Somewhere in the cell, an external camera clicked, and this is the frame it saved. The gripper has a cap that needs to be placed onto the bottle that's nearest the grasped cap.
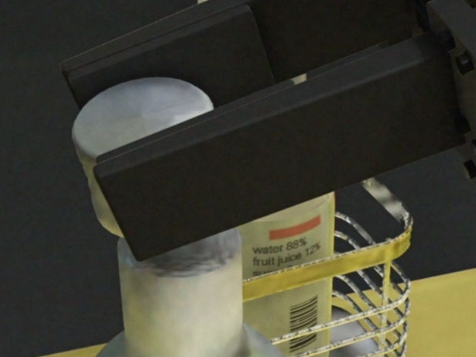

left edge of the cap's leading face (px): [95, 210]
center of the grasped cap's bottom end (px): [163, 198]
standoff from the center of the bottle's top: 11 mm
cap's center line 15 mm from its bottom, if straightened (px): [159, 137]
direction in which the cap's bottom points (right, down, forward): [0.08, 0.75, 0.65]
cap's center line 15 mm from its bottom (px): [149, 143]
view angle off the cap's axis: 51.3°
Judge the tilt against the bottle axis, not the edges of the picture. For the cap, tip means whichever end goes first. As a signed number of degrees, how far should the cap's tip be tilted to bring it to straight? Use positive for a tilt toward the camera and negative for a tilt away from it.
+7.7°
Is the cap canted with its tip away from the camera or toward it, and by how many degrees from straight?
Tip away from the camera, 7.7°
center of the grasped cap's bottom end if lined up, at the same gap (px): [177, 201]
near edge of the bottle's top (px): [182, 279]
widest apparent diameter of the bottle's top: 124 px
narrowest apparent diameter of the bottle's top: 68 px
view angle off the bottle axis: 56.2°
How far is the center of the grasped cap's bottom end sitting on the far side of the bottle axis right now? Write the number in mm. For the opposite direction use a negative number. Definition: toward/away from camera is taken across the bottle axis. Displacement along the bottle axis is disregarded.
1
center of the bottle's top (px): [179, 243]
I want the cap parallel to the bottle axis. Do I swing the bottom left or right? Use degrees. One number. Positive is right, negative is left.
-8.4
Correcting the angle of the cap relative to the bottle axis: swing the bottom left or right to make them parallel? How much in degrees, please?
8.4° left
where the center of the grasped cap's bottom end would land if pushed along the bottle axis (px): [165, 241]
